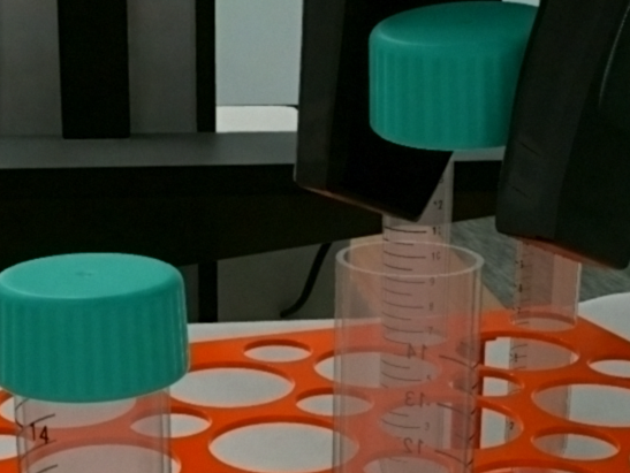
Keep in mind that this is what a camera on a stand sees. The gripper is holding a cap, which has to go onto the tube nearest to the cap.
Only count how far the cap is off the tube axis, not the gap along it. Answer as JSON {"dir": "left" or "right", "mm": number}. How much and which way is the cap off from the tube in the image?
{"dir": "right", "mm": 6}

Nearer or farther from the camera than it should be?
nearer

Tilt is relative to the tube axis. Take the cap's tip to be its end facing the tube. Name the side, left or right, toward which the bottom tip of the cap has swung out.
right

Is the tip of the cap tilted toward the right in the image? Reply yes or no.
yes

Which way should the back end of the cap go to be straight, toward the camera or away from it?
Away from the camera, by 11°.
